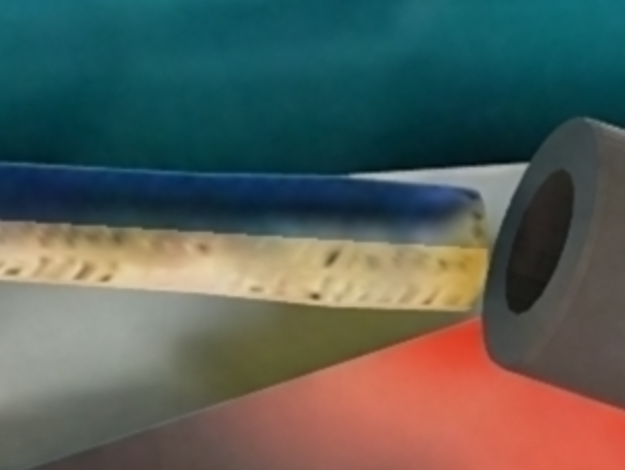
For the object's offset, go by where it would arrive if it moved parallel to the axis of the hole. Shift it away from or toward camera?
Toward

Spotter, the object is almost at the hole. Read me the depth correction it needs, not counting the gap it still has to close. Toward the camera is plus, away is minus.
+0.6 mm

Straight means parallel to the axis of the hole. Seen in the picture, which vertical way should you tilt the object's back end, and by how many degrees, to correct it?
Up, 15°

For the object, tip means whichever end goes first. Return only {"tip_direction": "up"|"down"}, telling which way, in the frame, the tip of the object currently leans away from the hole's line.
{"tip_direction": "up"}

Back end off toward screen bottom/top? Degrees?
Toward screen bottom, 15°

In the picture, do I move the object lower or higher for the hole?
Move it higher in the picture.

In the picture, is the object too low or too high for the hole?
It's too low in the picture.

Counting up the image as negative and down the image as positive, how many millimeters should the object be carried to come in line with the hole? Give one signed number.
-1.9 mm
